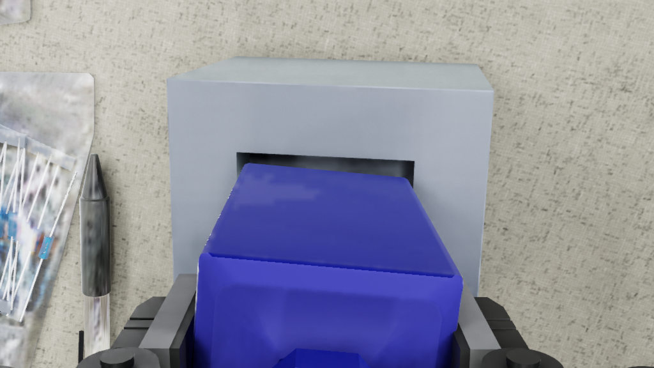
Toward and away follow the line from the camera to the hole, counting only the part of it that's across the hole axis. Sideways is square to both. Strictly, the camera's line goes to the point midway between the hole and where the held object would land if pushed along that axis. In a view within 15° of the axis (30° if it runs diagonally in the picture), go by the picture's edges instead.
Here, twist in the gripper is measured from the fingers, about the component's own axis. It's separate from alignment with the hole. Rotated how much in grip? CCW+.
-5°
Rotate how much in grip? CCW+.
+5°
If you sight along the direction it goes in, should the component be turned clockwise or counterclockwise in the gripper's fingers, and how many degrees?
Counterclockwise, 5 degrees
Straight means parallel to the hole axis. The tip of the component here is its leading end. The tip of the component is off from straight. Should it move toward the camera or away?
toward
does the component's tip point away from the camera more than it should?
yes
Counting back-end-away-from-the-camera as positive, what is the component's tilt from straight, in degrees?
-5 degrees
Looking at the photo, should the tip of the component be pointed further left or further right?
It should be pointed further right.
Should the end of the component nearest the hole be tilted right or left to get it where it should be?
right
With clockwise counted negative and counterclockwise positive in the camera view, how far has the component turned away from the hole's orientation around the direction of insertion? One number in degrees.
-4°
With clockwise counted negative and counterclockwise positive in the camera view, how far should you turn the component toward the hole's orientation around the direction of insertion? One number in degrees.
+4°
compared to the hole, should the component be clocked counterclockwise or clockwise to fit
counterclockwise
